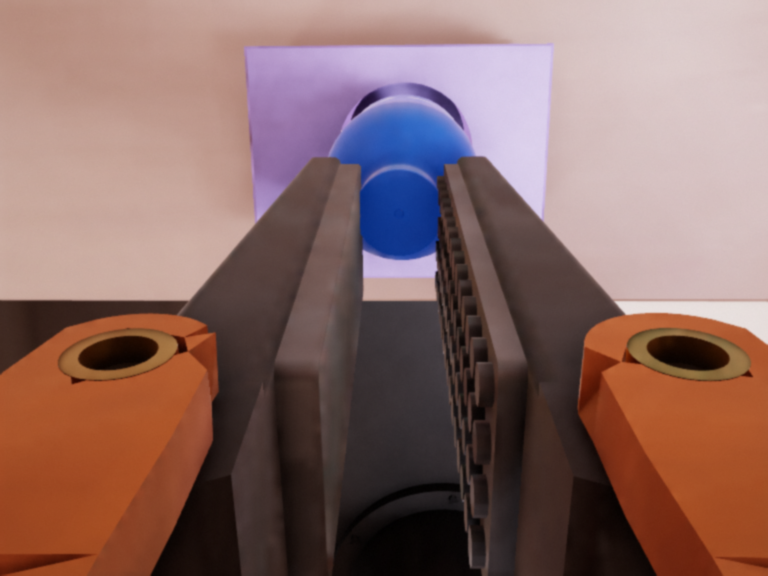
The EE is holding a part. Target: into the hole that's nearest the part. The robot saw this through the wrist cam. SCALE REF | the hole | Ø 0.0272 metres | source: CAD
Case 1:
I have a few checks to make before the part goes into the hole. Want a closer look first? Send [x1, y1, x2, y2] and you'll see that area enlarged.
[300, 60, 540, 300]
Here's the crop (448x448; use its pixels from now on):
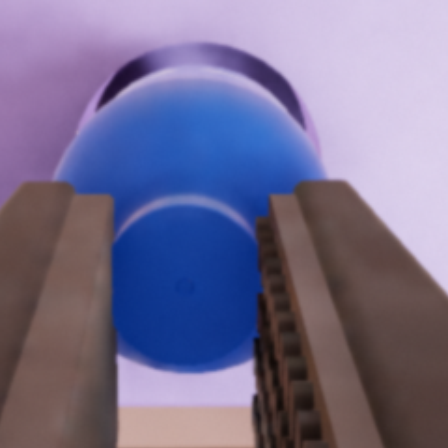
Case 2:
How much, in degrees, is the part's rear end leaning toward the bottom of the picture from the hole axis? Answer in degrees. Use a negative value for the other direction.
3
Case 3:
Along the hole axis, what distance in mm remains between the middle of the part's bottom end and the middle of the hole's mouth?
Can't tell exactly from nearly end-on: probably 0 to 16 mm. A look from the side would help.
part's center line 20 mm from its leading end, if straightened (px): (192, 211)
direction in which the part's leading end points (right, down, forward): [0.04, -0.36, 0.93]
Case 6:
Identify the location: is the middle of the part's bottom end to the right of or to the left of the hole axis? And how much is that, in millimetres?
left, 0.1 mm
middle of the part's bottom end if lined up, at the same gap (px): (195, 182)
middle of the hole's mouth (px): (196, 172)
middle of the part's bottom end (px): (194, 181)
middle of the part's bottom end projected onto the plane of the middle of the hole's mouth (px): (195, 171)
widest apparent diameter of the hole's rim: 254 px
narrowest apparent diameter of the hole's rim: 249 px
